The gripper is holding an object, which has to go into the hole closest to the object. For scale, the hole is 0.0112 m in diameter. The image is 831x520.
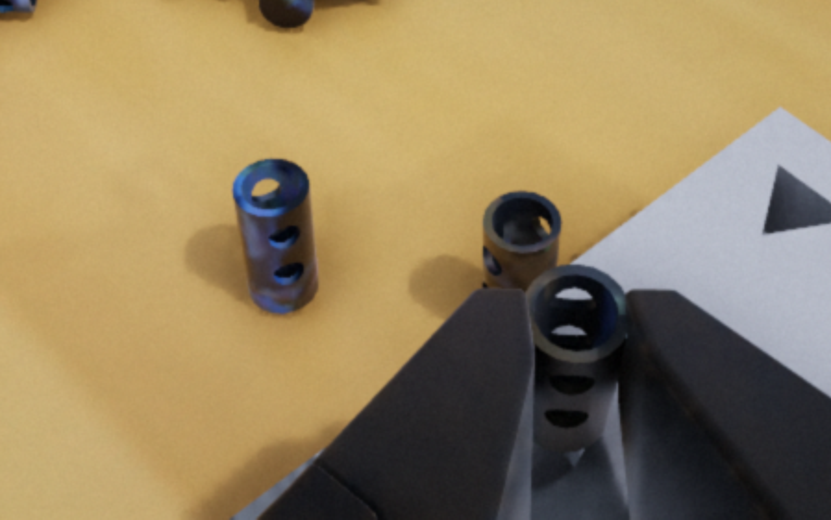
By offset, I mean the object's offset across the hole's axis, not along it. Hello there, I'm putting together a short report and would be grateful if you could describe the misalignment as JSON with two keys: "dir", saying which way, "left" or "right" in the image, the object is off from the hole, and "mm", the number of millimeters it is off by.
{"dir": "right", "mm": 3.3}
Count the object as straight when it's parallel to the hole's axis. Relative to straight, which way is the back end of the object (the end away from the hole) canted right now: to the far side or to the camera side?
Camera side
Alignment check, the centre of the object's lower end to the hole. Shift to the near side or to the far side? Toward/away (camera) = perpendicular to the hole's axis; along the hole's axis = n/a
near side
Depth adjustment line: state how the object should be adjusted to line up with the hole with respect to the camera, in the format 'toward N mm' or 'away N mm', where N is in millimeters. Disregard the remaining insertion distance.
toward 1.7 mm
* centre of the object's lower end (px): [561, 408]
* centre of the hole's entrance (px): [522, 428]
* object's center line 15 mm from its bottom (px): [573, 330]
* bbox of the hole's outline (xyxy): [458, 373, 586, 488]
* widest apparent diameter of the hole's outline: 129 px
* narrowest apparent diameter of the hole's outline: 115 px
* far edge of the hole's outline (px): [526, 373]
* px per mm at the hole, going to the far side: 10.2
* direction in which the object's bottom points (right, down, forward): [-0.01, 0.61, 0.80]
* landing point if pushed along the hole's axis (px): [561, 414]
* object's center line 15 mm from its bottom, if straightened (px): [570, 308]
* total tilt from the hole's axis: 7.6°
